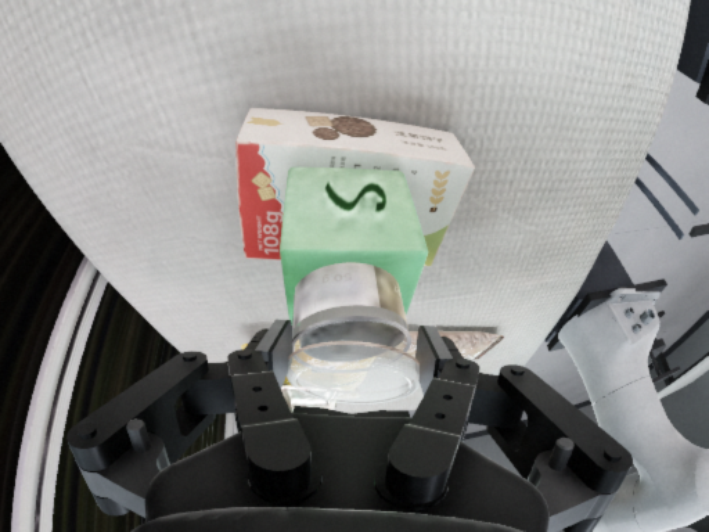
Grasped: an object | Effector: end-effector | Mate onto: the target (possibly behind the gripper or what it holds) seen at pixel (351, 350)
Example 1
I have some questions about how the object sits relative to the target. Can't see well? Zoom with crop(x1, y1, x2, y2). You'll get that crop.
crop(190, 270, 430, 510)
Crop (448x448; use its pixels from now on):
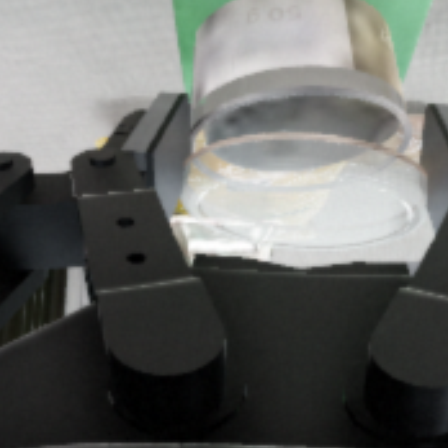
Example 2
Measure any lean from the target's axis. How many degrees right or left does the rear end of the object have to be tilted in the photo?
7.8° right.
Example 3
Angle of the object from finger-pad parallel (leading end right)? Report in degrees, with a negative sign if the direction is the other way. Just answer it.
0.9
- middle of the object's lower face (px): [305, 188]
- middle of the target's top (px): [300, 150]
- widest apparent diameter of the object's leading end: 251 px
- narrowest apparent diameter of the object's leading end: 95 px
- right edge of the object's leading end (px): [431, 190]
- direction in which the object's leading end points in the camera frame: [0.05, -0.77, 0.63]
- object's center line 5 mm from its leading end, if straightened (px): [307, 206]
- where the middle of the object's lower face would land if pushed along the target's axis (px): [302, 150]
